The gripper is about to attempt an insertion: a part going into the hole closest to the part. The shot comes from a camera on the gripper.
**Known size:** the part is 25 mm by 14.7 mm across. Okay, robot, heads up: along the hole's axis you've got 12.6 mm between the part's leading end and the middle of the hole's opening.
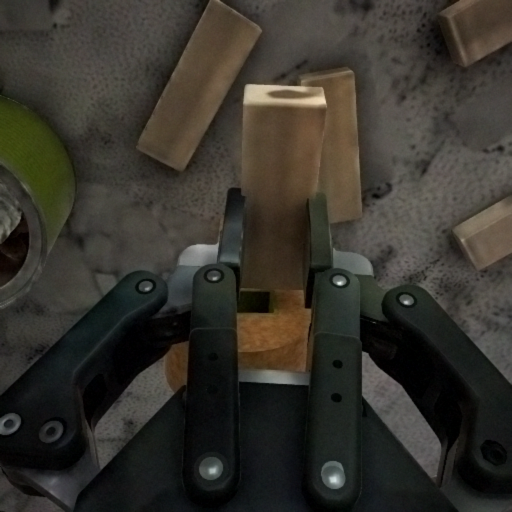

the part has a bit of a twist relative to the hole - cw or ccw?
cw
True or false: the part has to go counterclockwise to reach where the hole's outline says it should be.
True.
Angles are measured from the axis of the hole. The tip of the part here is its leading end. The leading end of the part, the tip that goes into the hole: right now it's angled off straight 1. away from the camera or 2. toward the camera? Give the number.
1
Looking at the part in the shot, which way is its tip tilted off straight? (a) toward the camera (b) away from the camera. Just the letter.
b
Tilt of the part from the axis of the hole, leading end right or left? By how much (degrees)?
1° right
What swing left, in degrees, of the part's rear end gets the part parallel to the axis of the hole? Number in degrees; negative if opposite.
-1
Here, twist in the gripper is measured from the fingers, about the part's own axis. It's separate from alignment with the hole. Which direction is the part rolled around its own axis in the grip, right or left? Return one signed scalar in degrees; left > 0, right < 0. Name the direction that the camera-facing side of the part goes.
-1
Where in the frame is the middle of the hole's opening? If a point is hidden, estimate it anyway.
(240, 301)
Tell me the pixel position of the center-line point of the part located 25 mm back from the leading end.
(275, 226)
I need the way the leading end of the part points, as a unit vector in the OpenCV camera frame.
[-0.04, 0.77, 0.64]
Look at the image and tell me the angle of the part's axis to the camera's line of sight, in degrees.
48
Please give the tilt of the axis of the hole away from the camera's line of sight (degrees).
56
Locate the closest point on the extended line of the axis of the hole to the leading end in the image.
(242, 275)
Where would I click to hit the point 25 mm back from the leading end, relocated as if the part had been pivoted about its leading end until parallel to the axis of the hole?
(276, 220)
